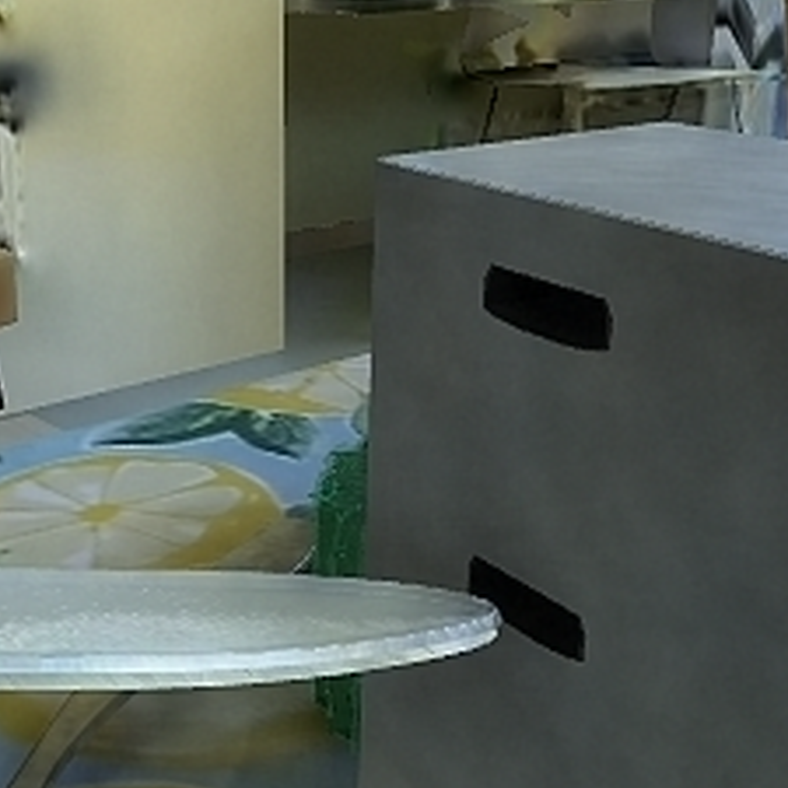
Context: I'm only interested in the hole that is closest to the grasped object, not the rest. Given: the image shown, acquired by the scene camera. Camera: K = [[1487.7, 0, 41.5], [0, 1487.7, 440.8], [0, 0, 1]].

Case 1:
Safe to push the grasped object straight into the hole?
No. Swing the grasped object's back end 7° toward the bottom of the picture and 18° further from the camera, pivoting on its leading end. Twist it 7° anticlockwise, as seen from its back end. Move the grasped object 1.5 mm further from the camera. Then guide it straight in.
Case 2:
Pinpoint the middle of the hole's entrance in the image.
(523, 608)
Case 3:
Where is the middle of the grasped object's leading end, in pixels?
(492, 612)
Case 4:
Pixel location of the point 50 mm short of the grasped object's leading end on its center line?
(42, 636)
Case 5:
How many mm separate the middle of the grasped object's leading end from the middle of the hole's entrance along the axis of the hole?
4.4 mm
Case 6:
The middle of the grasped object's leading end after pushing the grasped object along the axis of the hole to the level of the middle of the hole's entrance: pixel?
(532, 602)
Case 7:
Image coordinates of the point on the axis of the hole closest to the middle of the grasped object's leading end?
(484, 618)
